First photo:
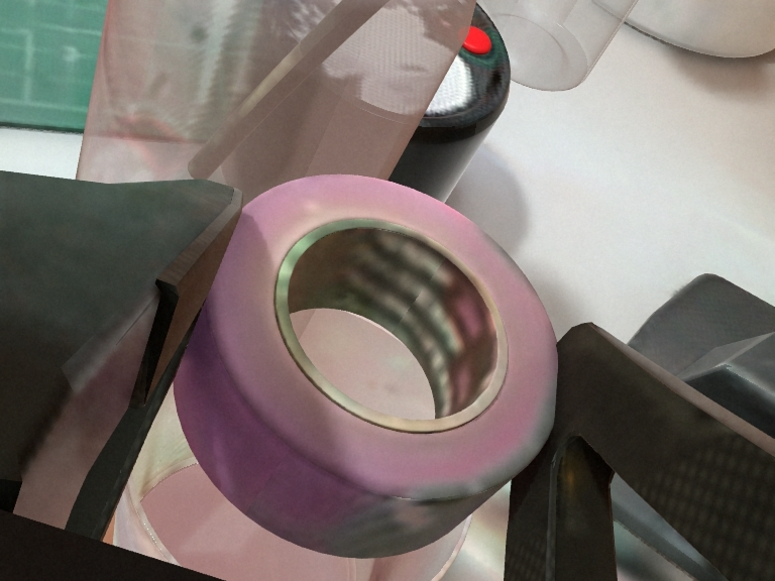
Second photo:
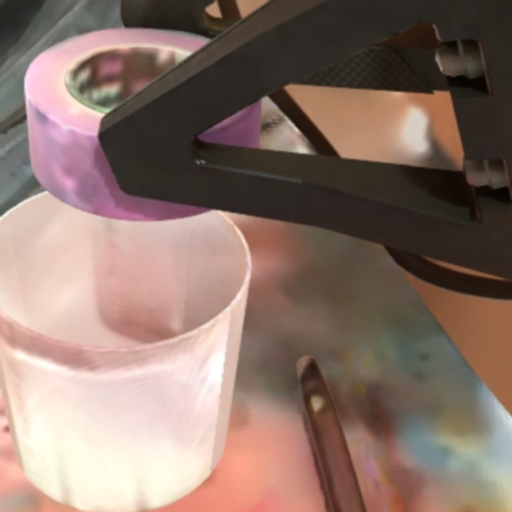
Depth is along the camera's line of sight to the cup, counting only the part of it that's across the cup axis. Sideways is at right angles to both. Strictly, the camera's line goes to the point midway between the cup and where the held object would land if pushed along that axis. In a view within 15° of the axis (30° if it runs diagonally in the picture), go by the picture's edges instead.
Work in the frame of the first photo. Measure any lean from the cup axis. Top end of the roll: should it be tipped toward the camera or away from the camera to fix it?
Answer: toward
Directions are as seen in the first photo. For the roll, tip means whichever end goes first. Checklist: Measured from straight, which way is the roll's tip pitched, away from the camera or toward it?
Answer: The tip is pitched 2° toward the camera.
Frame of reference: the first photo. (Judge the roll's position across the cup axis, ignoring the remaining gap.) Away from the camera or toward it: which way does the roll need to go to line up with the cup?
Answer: away
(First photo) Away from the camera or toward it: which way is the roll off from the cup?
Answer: toward
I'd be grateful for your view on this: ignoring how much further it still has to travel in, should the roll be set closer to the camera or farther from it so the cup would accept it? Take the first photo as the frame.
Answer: farther
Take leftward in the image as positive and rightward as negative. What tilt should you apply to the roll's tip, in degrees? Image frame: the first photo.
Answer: -3°
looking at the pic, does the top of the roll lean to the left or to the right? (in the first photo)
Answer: right
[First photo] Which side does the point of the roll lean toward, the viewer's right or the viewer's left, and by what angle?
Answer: The viewer's left, 3°
